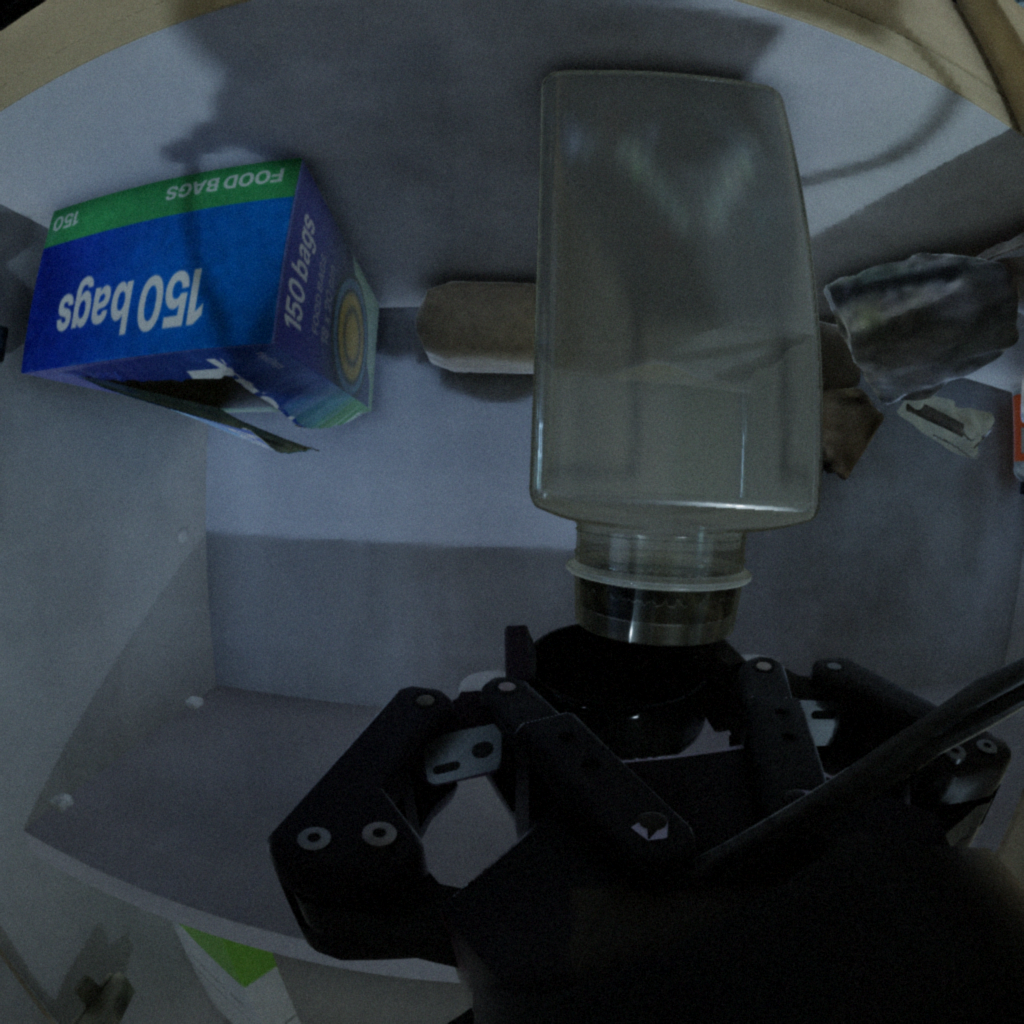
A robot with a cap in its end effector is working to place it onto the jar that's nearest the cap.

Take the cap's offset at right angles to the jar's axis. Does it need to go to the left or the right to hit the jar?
right
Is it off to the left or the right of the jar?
left
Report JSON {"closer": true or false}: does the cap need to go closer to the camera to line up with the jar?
{"closer": false}
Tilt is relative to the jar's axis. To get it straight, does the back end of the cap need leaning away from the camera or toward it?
Toward the camera
